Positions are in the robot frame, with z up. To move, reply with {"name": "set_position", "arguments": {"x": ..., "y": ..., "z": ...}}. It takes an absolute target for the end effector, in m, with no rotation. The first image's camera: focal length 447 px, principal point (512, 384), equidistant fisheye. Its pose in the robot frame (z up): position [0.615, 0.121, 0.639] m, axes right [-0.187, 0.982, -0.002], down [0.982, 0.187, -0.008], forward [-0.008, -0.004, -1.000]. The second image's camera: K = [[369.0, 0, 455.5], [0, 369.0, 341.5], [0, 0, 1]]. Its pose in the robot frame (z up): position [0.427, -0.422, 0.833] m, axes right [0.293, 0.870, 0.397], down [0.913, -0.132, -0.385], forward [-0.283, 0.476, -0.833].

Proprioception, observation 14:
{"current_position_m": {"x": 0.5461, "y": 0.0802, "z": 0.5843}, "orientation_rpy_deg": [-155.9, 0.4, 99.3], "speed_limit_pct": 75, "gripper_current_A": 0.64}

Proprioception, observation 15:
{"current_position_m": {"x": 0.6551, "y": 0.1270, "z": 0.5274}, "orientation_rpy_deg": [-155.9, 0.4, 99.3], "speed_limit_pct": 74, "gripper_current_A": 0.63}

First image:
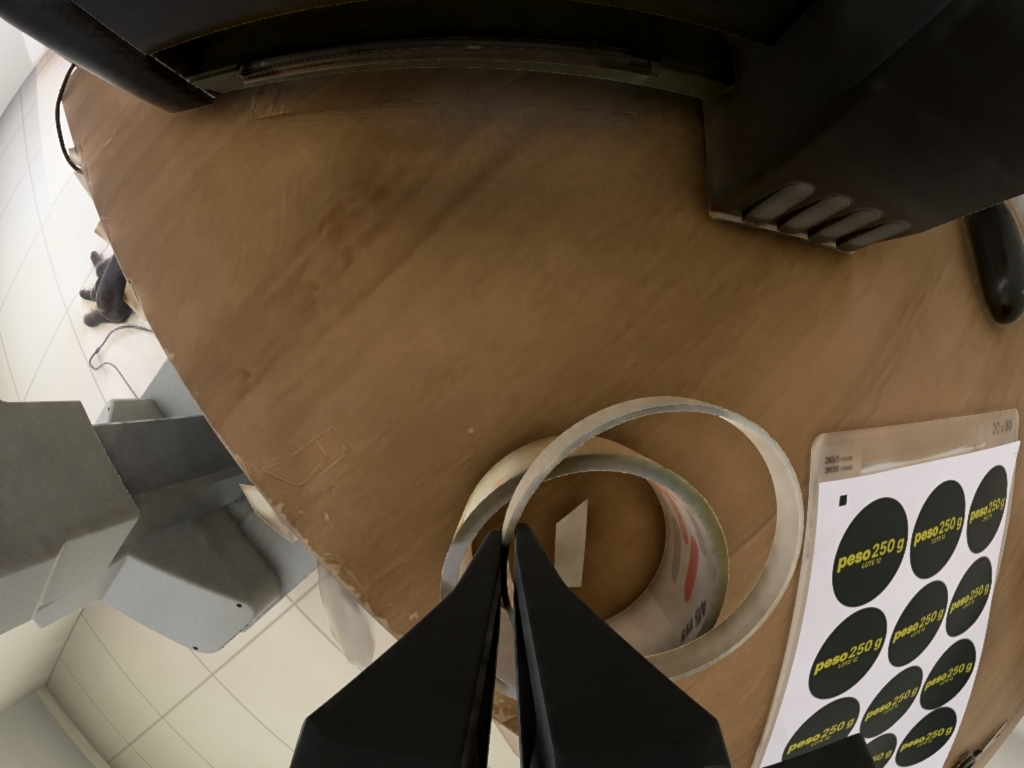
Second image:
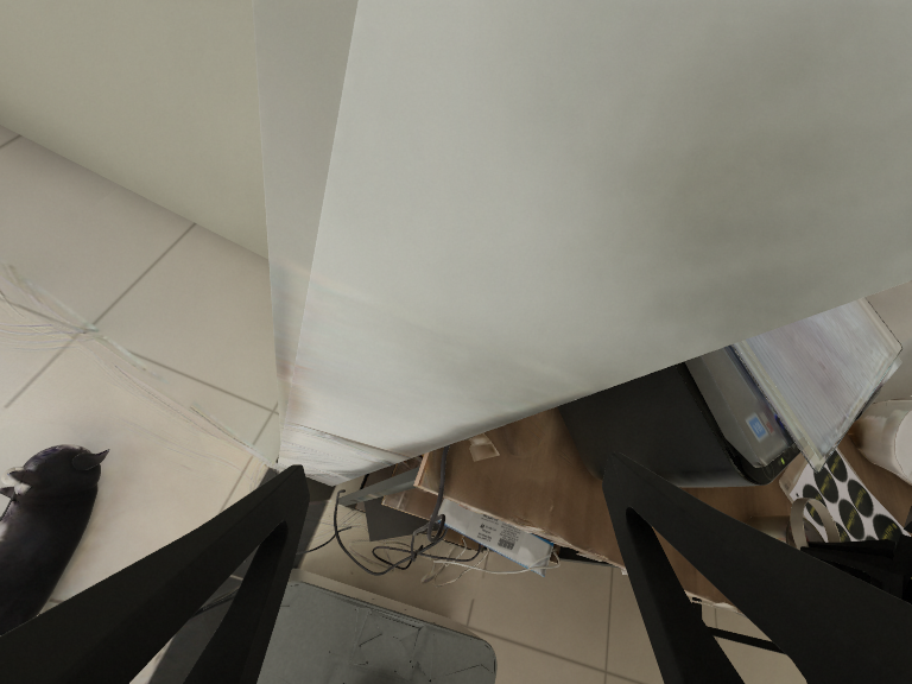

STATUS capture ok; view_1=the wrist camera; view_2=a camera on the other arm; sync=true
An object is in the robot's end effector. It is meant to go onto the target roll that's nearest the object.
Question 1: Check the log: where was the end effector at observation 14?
{"x": 0.5461, "y": 0.0802, "z": 0.5843}
